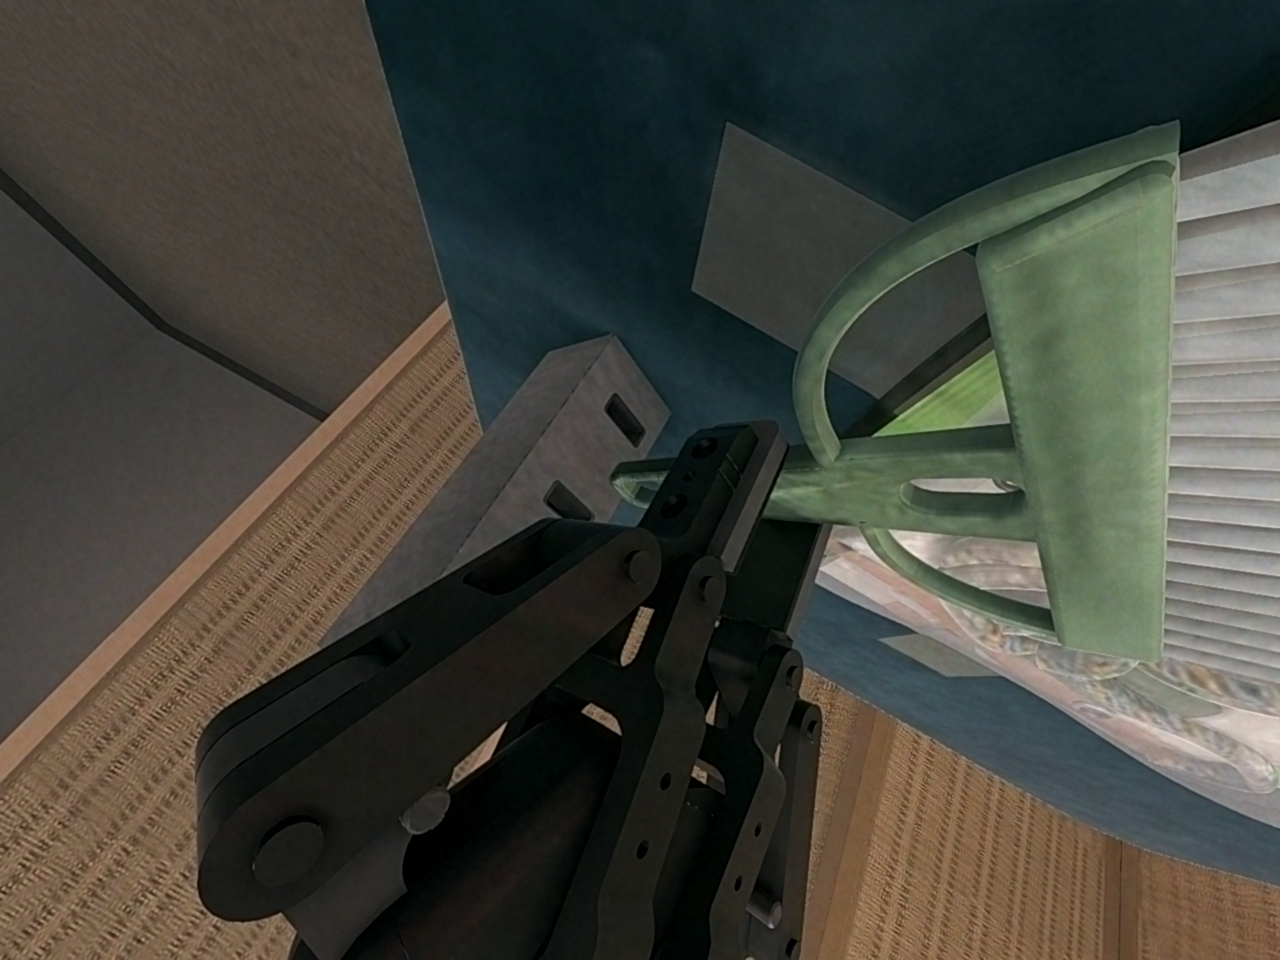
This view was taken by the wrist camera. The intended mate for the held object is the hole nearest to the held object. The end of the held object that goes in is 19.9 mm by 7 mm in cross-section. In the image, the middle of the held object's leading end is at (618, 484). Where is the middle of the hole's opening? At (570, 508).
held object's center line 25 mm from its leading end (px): (672, 485)
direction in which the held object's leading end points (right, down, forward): [-0.70, -0.01, 0.71]
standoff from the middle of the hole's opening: 27.4 mm
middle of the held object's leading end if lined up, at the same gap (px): (617, 514)
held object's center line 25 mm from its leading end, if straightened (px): (673, 487)
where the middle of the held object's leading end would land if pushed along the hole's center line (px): (571, 481)

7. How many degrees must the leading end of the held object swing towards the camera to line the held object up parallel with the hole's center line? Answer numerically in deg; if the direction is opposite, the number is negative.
1

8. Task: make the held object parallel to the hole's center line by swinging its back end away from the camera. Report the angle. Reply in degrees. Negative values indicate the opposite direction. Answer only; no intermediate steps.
1
